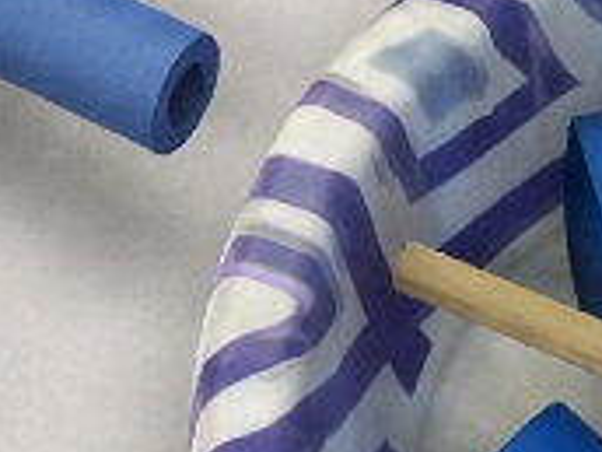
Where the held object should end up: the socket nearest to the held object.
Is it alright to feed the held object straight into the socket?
No. Swing the held object's back end 3 degrees down in the image and 6 degrees farther from the camera, pivoting on its leading end. Move the held object 7 mm up in the image and 3 mm closer to the camera. Then guide it straight in.

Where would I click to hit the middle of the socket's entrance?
(186, 95)

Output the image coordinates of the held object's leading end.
(402, 264)

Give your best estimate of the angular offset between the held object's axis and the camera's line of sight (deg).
68

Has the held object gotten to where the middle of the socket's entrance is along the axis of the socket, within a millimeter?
no

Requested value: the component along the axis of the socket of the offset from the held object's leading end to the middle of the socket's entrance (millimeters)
31

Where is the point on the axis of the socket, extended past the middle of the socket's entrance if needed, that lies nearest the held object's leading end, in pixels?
(420, 206)

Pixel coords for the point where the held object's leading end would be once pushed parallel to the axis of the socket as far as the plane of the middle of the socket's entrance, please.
(171, 153)

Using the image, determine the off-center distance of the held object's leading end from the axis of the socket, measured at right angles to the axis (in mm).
7
